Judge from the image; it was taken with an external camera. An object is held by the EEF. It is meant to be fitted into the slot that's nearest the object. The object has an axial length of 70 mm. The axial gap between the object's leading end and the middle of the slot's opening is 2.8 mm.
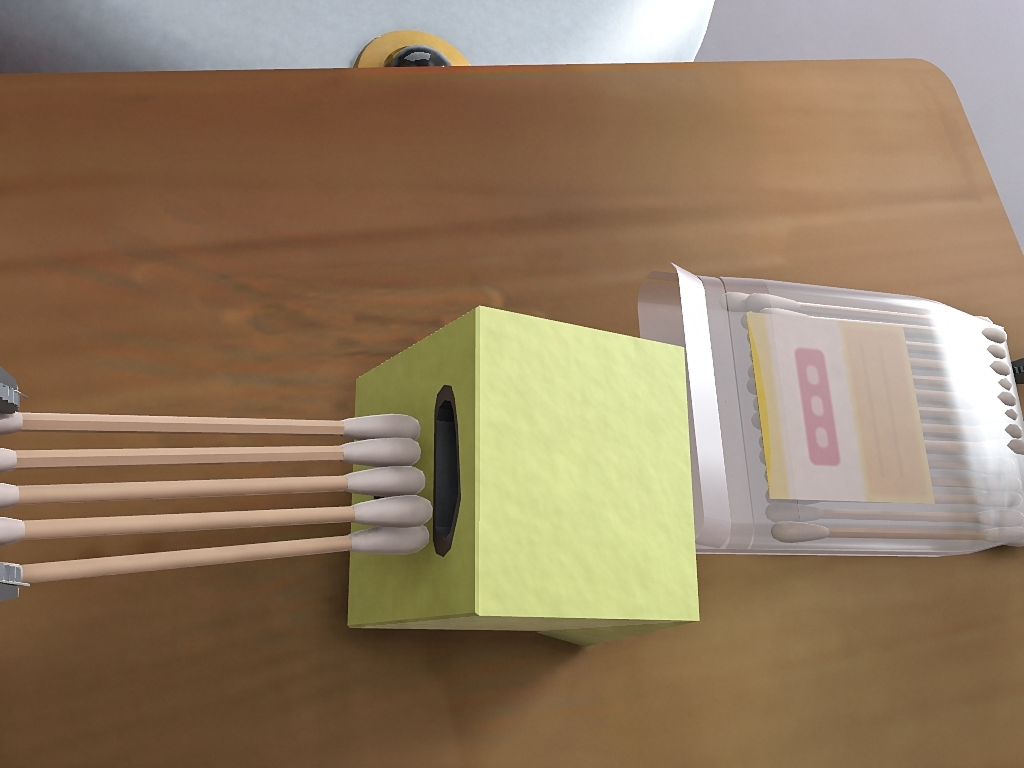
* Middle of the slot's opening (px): (447, 467)
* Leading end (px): (426, 480)
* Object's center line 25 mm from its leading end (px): (272, 485)
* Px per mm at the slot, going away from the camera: 3.1
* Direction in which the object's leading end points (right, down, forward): [0.74, 0.04, 0.67]
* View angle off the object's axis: 53 degrees
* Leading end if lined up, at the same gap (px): (430, 465)
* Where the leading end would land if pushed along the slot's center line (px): (442, 482)
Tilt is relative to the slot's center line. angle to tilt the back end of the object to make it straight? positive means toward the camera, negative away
-11°
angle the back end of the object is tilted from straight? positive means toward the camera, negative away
+11°
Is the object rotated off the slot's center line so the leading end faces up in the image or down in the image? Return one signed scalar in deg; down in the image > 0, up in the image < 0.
-6
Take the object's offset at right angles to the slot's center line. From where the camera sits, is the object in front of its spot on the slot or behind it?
behind
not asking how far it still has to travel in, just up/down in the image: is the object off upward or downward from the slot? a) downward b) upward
a
